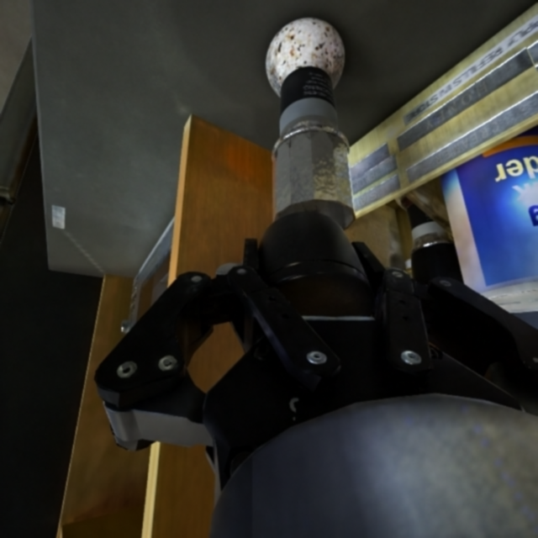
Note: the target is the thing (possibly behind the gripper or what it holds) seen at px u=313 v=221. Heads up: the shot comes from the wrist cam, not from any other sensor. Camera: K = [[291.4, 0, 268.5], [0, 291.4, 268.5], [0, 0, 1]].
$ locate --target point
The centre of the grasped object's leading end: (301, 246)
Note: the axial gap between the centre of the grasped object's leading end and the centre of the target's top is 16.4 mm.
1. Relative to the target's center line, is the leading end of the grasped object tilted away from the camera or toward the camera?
away
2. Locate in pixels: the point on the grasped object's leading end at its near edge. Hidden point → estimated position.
(296, 211)
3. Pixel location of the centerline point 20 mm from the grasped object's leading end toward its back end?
(305, 270)
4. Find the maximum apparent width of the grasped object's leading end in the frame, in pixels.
87 px
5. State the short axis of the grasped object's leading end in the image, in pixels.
64 px
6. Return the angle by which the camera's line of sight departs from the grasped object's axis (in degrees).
42°
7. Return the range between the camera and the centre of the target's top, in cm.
18.4 cm
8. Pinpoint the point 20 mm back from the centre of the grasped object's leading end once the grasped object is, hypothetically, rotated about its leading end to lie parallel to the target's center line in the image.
(303, 278)
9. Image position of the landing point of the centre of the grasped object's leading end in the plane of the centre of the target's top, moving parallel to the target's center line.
(300, 222)
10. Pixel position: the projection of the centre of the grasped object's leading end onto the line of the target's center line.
(315, 246)
